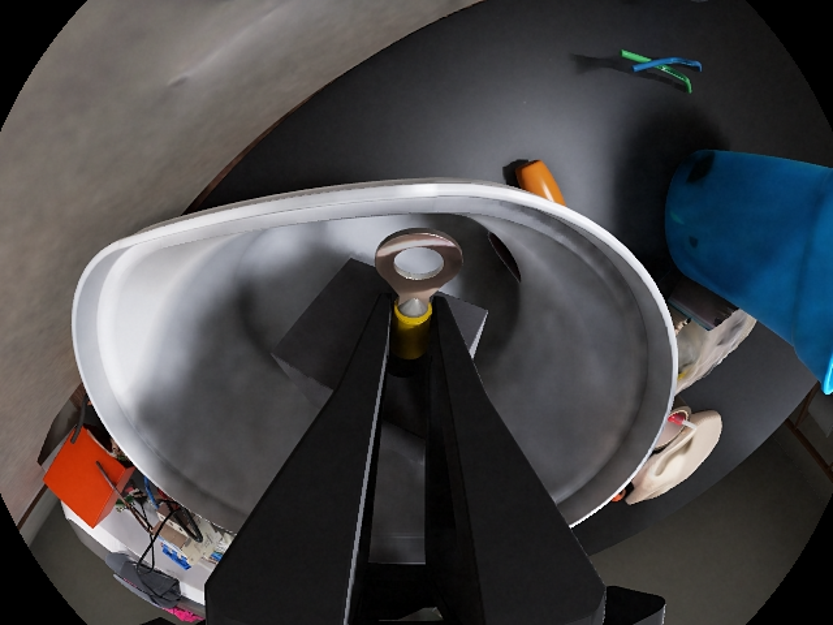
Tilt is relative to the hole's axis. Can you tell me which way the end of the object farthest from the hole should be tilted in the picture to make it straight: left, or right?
Left
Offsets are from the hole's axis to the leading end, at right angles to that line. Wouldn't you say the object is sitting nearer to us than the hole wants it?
No
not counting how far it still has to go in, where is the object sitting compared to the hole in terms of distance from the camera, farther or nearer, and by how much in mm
farther, 1 mm
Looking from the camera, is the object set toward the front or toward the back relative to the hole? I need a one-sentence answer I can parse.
It is set toward the back.
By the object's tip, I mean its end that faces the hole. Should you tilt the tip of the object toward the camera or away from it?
toward
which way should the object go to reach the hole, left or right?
left
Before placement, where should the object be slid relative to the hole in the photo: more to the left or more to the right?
It should be slid more to the left.
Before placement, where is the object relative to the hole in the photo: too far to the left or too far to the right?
It's too far to the right.
